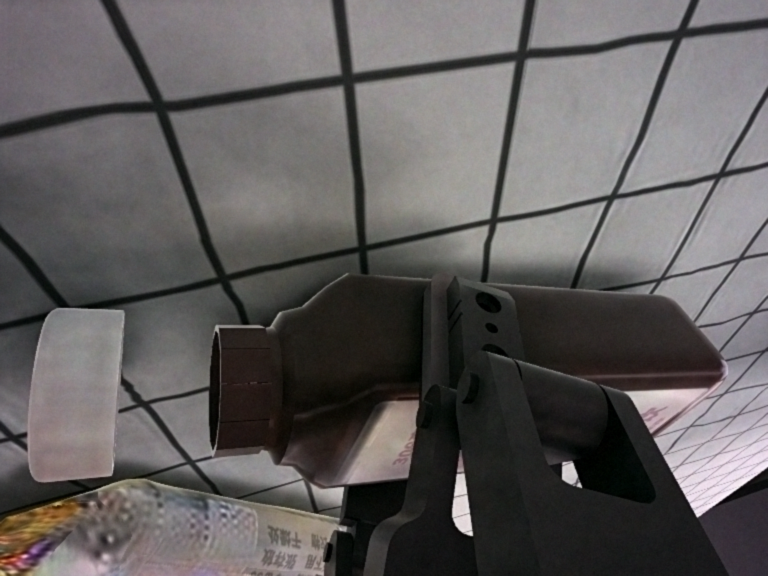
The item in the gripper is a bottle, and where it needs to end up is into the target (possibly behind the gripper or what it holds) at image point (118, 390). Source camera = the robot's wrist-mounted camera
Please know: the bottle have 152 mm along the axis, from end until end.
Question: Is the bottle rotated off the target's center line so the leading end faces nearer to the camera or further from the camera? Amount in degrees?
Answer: 3.3° further

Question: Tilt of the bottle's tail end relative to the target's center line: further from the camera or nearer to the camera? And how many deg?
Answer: 3.3° nearer
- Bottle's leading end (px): x=213, y=389
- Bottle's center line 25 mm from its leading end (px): x=313, y=386
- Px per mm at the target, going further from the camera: 0.1
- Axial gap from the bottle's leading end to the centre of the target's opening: 20.6 mm
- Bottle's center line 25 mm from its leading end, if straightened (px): x=311, y=386
